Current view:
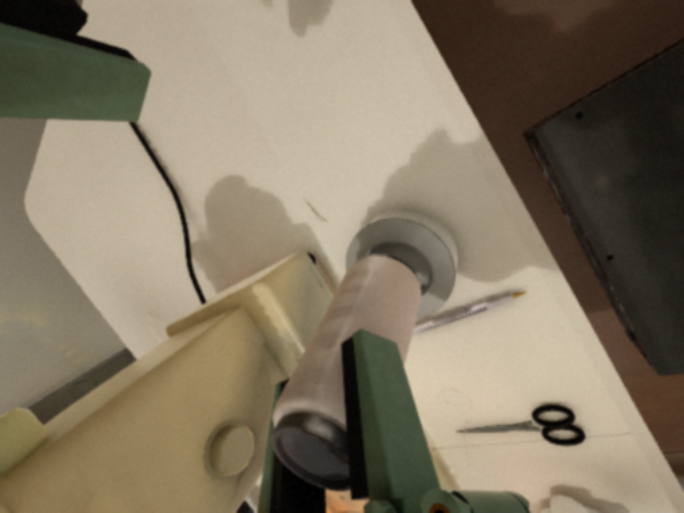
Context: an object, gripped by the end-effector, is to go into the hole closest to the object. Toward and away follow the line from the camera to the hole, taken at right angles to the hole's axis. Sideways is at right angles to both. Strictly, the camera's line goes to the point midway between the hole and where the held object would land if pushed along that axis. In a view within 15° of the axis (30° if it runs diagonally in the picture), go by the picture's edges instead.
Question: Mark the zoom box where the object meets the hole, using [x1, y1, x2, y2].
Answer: [170, 100, 570, 500]
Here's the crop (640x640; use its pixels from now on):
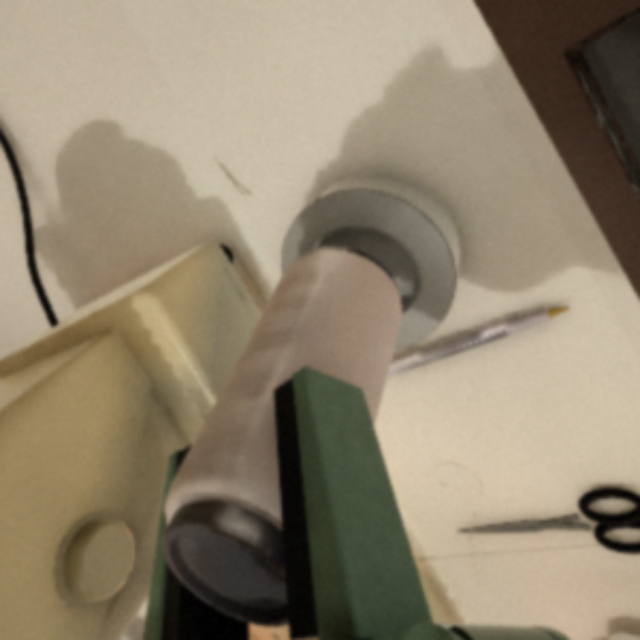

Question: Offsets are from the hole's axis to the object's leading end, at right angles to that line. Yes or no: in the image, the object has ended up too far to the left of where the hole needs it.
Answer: Yes

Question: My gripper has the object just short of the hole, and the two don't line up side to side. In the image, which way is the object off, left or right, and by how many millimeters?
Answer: Left, 4 mm

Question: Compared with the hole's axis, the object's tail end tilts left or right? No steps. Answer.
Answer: Right

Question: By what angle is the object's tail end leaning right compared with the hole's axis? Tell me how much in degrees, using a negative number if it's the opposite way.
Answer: +5

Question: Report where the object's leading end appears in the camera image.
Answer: (341,293)

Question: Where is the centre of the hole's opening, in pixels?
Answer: (361,275)

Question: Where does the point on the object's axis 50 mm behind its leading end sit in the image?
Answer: (315,359)

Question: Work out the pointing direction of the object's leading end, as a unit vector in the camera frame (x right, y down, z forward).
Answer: [0.32, -0.41, 0.85]

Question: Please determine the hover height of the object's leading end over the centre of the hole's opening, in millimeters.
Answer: 24 mm

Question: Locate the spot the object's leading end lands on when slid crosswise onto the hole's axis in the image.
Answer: (349,296)

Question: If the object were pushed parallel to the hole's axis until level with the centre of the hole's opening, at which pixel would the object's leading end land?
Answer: (354,272)
